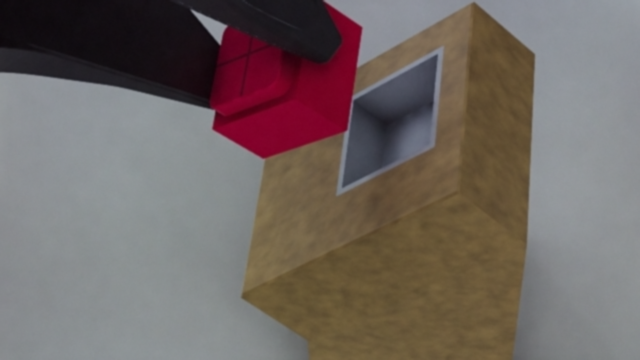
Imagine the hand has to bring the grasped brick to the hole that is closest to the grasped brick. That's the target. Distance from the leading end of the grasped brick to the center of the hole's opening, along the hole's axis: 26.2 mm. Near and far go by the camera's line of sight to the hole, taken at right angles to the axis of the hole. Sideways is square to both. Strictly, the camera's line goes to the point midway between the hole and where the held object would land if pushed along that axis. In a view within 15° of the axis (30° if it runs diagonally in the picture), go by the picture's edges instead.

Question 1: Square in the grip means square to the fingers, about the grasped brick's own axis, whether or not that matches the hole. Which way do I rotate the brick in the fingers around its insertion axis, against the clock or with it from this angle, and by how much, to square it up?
Against the clock, 10°

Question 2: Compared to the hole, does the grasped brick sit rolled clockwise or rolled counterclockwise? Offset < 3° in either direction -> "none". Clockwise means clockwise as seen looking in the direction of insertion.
Clockwise

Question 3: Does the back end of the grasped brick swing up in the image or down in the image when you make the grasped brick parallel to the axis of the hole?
Up

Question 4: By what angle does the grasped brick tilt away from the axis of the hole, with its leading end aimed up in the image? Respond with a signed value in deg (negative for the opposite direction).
4

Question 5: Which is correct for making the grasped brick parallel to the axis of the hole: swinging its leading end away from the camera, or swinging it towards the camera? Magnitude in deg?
Towards, 6°

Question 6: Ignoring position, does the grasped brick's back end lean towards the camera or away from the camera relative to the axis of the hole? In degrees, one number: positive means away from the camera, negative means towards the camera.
-6
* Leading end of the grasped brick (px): (312, 93)
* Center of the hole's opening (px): (389, 121)
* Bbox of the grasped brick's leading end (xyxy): [263, 26, 363, 159]
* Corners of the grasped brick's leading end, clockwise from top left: (280, 59), (363, 26), (347, 131), (263, 159)
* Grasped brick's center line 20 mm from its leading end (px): (259, 60)
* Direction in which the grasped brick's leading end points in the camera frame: [0.69, 0.40, 0.60]
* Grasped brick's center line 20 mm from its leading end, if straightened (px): (259, 53)
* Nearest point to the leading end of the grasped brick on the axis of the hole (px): (324, 70)
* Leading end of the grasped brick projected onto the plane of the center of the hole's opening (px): (378, 143)
